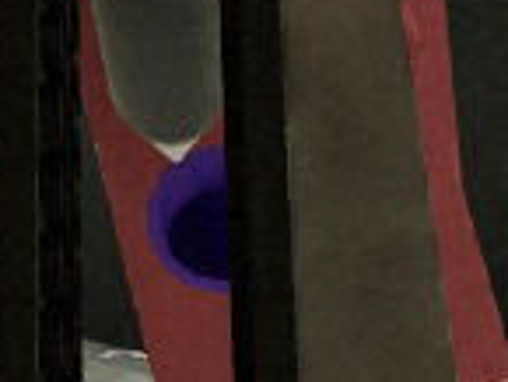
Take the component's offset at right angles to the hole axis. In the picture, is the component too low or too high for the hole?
It's too high in the picture.
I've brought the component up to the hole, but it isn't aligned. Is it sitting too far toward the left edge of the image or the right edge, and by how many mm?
The left edge, 4 mm
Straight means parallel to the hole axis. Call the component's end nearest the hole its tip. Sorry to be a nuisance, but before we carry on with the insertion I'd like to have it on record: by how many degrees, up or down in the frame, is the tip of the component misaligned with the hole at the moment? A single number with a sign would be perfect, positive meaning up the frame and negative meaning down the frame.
-9°
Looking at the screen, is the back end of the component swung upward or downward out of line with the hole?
upward
